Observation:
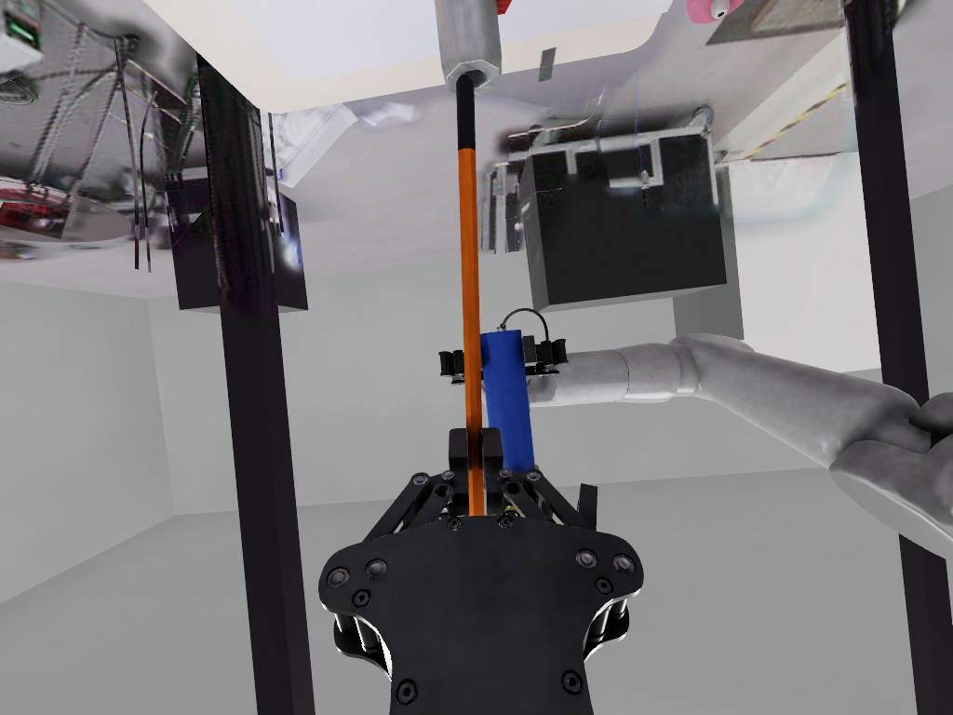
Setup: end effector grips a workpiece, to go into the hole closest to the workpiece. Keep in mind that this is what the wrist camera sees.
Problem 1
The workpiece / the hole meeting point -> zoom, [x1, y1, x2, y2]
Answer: [410, 20, 530, 140]
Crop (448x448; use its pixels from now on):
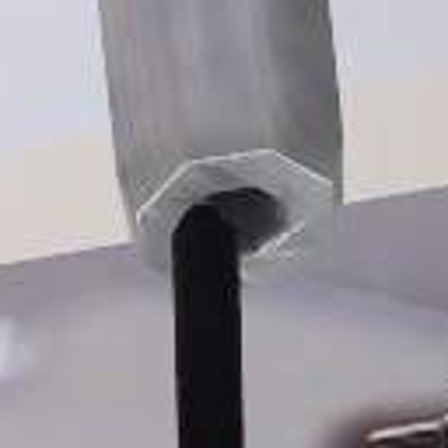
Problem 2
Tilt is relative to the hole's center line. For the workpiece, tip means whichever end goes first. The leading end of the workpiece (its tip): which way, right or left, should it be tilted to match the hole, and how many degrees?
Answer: Left, 5°
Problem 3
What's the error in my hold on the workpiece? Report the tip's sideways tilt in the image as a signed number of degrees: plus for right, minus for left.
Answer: 5°
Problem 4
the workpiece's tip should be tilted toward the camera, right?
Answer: no
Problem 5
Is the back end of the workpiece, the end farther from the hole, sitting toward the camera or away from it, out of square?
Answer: Away from it
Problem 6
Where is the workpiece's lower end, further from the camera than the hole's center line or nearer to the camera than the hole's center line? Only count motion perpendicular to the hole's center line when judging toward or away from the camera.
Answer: Nearer
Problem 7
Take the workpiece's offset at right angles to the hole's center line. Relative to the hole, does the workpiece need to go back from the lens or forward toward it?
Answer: Back from the lens, 6.4 mm.
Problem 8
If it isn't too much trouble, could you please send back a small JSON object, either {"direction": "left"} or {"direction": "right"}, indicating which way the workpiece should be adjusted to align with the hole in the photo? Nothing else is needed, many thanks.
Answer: {"direction": "right"}
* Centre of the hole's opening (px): (237, 227)
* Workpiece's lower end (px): (204, 212)
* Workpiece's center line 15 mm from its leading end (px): (208, 366)
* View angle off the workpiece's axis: 62 degrees
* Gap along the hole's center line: 2.3 mm
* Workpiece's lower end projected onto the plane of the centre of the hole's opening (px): (201, 190)
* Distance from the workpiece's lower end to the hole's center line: 7.2 mm
